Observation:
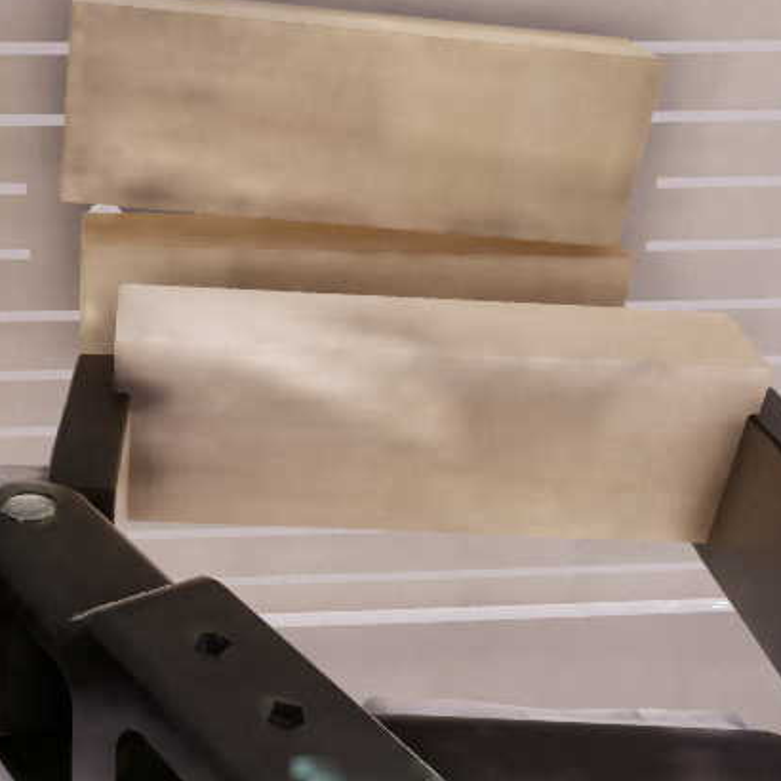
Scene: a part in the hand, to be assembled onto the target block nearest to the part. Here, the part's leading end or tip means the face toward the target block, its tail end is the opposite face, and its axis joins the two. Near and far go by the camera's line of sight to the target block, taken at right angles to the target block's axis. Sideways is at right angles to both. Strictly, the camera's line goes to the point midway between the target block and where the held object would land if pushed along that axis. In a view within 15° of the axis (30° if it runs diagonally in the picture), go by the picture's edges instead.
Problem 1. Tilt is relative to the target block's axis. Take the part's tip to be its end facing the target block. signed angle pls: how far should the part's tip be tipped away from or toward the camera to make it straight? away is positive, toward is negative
+2°
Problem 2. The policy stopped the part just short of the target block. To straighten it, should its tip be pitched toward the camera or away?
Its tip should be pitched away from the camera.
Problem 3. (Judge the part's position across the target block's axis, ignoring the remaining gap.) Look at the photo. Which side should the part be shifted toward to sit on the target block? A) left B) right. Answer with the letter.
A
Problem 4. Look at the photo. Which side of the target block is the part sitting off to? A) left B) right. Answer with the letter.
B
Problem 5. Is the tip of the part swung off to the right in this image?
Yes.
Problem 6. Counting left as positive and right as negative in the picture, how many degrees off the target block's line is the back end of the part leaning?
3°
